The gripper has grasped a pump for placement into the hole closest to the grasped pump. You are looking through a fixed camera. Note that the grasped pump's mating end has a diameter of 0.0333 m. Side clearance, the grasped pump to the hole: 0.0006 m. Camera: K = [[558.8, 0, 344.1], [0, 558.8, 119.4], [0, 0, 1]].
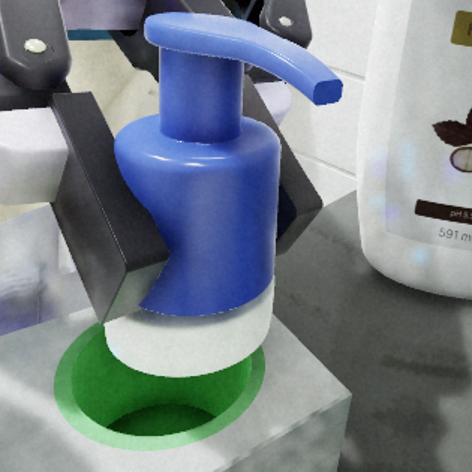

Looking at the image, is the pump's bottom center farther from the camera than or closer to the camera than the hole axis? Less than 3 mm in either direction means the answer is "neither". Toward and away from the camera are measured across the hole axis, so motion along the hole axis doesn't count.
Farther
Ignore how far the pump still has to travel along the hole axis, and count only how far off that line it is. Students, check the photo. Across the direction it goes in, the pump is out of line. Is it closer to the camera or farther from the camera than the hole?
Farther
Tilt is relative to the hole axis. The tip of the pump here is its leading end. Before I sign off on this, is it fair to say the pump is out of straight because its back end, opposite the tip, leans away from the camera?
Yes
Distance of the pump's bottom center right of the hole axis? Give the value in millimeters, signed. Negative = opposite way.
+4.5
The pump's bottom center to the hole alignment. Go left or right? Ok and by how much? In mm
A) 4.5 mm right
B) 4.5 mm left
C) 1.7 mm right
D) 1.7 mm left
B
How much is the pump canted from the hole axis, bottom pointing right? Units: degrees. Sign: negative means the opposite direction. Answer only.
+2
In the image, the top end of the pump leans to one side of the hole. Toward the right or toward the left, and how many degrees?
Toward the left, 2°
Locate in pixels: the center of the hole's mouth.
(165, 363)
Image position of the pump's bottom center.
(191, 320)
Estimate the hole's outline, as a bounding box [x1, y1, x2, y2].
[70, 308, 251, 436]
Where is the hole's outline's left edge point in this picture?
(72, 367)
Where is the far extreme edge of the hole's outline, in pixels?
(170, 307)
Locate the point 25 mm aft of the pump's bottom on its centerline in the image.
(193, 212)
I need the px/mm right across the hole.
5.2
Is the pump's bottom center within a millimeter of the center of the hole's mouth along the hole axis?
No
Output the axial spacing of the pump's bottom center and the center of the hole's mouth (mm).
6.5
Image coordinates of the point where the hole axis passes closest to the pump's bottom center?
(167, 337)
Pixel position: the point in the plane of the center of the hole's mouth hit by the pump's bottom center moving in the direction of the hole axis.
(189, 345)
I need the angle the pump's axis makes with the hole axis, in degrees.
4
